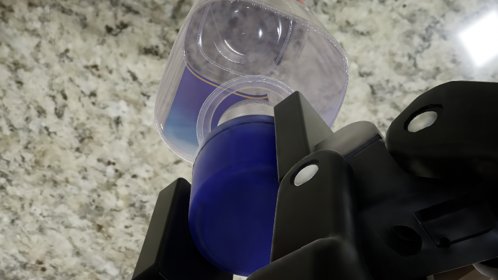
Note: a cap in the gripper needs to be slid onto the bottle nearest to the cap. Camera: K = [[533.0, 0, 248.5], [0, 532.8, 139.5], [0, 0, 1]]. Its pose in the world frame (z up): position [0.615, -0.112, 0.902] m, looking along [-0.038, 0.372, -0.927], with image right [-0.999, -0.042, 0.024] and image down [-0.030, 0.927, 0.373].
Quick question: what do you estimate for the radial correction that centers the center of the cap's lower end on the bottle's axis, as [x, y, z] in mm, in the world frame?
[-0.4, -0.3, 0.0]
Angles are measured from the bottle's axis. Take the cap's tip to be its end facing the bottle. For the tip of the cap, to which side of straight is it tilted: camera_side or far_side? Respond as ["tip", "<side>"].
["tip", "camera_side"]
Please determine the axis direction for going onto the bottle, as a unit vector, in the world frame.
[0.00, 0.00, -1.00]
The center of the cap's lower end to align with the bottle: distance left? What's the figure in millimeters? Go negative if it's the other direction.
-0.4
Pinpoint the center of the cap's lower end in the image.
[255, 170]
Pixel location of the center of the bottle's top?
[256, 157]
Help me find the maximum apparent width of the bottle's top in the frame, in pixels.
98 px
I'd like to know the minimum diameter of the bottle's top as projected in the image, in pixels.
89 px
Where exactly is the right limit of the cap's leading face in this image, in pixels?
[318, 165]
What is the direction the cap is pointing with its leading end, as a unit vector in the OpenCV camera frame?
[-0.03, -0.47, 0.88]
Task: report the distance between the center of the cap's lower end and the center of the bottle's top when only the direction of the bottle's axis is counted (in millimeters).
7.3 mm
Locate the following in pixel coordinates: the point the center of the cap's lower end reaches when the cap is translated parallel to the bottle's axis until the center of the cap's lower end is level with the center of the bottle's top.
[254, 158]
